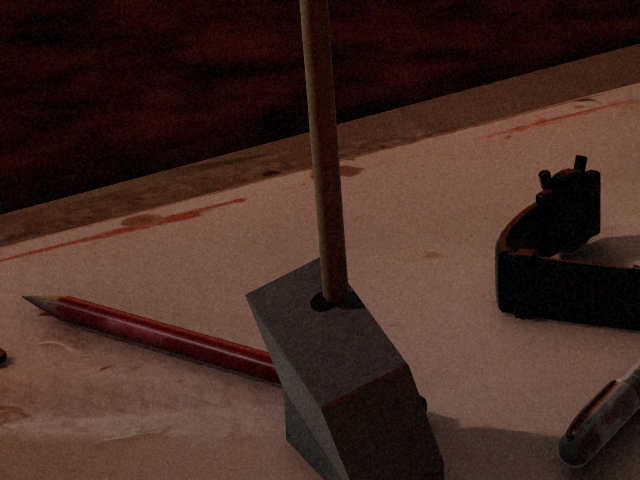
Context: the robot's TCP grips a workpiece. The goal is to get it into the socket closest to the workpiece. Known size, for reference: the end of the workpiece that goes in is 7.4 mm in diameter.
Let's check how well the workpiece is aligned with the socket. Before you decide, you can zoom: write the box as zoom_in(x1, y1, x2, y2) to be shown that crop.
zoom_in(290, 200, 410, 320)
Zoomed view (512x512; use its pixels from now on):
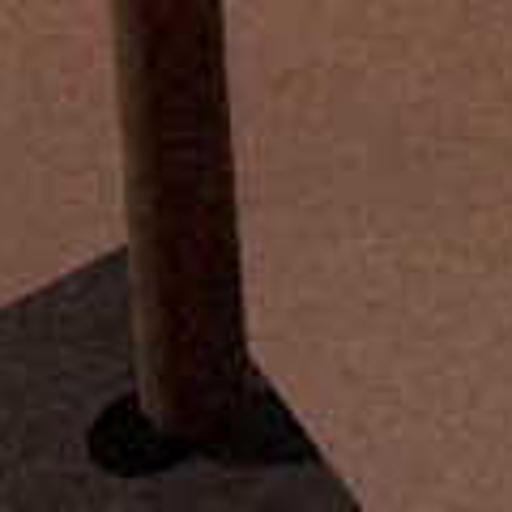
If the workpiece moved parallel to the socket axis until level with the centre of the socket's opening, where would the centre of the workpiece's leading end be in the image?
(201, 428)
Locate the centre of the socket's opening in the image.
(150, 430)
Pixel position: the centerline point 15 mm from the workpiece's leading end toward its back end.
(182, 225)
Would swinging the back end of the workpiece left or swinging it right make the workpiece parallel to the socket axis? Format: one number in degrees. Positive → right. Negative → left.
-13.6
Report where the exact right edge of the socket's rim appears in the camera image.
(213, 406)
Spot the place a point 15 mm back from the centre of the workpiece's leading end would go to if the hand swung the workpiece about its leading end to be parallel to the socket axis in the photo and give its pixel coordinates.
(133, 250)
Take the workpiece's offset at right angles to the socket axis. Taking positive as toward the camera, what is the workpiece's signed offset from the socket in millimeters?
+1.7 mm
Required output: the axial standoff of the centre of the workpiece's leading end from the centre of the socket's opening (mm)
1.2
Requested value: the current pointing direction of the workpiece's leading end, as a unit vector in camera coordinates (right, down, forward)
[0.07, 0.84, 0.54]
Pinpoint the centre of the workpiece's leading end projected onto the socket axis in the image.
(145, 417)
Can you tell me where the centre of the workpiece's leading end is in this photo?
(196, 415)
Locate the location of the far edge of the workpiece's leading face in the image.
(184, 386)
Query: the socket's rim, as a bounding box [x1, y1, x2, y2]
[86, 384, 214, 477]
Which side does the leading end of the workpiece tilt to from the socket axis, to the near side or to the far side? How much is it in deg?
4.7° to the near side
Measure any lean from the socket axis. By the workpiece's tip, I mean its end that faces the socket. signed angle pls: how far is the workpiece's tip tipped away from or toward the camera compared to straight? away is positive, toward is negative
-4.7°
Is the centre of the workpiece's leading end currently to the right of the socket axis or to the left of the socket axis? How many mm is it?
3.2 mm right
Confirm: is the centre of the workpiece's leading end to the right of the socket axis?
yes
